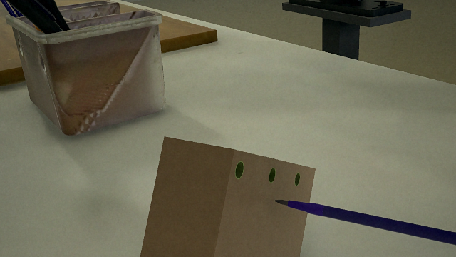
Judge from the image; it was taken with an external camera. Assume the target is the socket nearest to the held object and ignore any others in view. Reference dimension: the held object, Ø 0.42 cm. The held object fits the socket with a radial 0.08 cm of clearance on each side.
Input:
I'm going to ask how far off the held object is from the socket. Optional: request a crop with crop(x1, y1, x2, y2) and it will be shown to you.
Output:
crop(240, 137, 360, 257)
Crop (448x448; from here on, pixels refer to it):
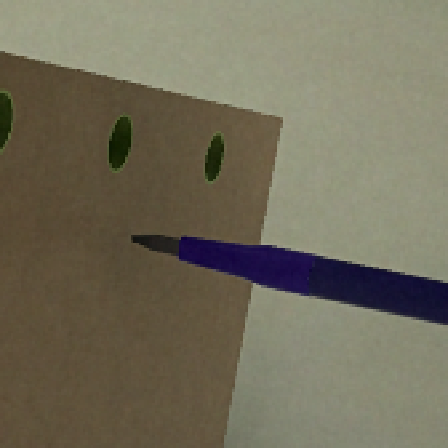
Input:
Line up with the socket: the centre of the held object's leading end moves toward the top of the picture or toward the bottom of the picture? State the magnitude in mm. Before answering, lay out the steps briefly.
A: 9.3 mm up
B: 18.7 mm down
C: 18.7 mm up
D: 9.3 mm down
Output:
Leading end at (132, 237), socket at (120, 143)
Gap along the axis ≈ 3.3 mm
Pushed straight in, it lands at (102, 231)
Its miss has a component of 89.7 px toward the bottom of the picture
Scale that way ≈ 9.68 px/mm
Offset = 89.7 / 9.68 = 9.3 mm
Final answer: A
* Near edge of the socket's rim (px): (109, 140)
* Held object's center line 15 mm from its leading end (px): (271, 267)
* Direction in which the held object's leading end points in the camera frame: [-0.87, -0.13, 0.47]
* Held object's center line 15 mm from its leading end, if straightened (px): (270, 269)
